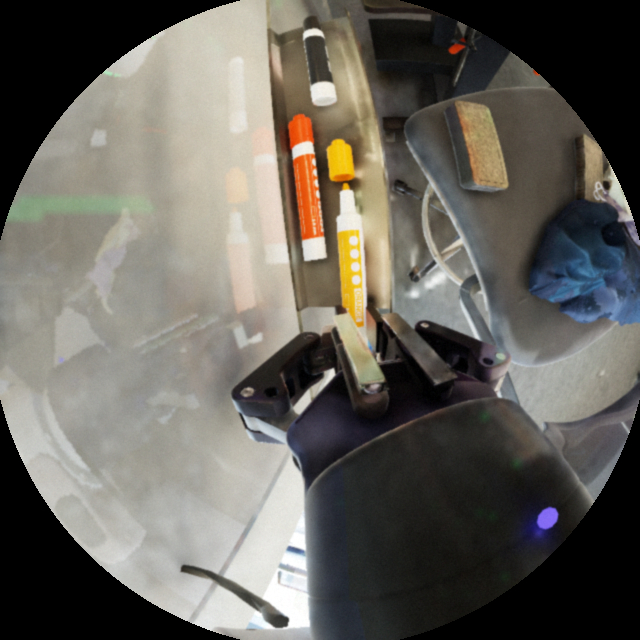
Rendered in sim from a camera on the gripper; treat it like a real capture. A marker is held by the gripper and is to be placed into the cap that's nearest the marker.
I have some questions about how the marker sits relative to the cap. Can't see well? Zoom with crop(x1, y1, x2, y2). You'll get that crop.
crop(290, 140, 390, 240)
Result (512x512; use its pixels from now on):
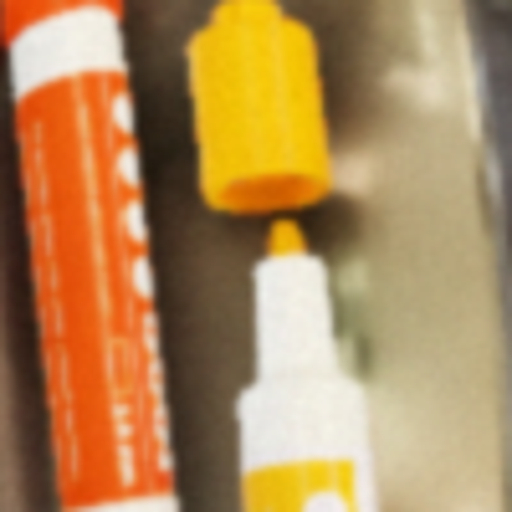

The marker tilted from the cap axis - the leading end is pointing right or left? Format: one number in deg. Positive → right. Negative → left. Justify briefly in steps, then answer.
Leading end at (284, 223)
30 mm back along its center line: (307, 427)
If it were straight, that would be at (307, 430)
The difference has a component of 0.1 px right
At about 7.45 px/mm, that's 0.1 / 7.45 = 0.0 mm
Its tail end leans asin(0.0 / 30) = 0° that way
Final answer: 0

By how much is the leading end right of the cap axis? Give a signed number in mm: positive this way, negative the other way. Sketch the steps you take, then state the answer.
Leading end at (284, 223), cap at (268, 193)
Gap along the axis ≈ 5.8 mm
Pushed straight in, it lands at (280, 185)
Its miss has a component of 12.4 px right
Scale that way ≈ 7.25 px/mm
Offset = 12.4 / 7.25 = 1.7 mm
Final answer: +1.7

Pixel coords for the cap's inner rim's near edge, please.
(266, 177)

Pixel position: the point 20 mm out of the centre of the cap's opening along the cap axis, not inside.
(284, 325)

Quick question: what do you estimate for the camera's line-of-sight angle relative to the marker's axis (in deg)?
69°

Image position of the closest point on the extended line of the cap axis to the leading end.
(273, 230)

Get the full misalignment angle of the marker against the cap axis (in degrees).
5°
